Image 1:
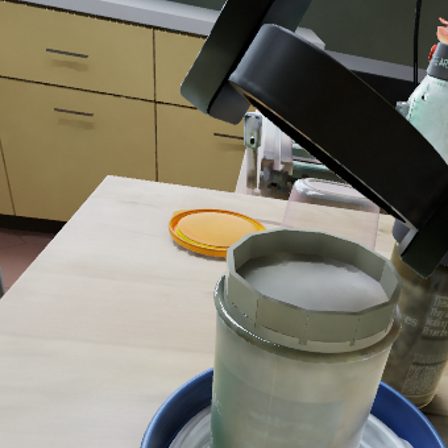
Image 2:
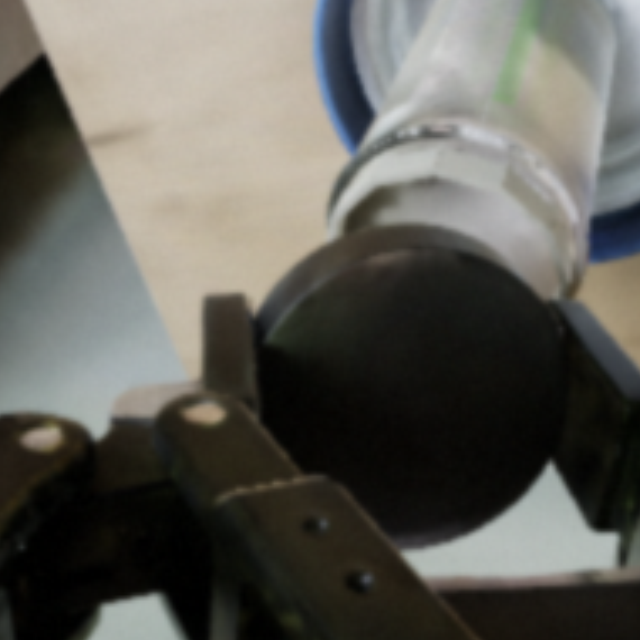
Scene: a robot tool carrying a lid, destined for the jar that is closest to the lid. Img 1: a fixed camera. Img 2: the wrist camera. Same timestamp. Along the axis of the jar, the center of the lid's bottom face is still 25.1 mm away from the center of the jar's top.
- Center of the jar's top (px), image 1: [315, 265]
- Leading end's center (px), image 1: [327, 162]
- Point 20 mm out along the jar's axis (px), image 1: [331, 185]
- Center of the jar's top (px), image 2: [442, 277]
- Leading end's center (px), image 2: [397, 377]
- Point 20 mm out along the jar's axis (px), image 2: [415, 353]
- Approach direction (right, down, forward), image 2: [0.37, -0.59, 0.72]
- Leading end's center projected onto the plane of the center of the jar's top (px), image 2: [432, 280]
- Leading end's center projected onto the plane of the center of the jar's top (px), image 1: [308, 265]
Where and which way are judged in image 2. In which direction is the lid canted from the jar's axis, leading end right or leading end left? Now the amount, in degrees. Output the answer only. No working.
Left, 19°
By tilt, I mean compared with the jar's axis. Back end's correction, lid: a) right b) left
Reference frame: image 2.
b
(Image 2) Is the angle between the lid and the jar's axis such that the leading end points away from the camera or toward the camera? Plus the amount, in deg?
Away, 26°
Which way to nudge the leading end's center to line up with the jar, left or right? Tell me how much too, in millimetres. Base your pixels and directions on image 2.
Right, 1.4 mm
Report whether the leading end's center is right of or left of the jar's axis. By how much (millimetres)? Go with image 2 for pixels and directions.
Left, 1.4 mm
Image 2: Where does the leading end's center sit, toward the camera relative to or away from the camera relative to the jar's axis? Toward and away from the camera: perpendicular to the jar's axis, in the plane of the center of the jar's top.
Away
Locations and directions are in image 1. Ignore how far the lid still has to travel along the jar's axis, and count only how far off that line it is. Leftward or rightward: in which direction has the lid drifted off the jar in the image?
Leftward
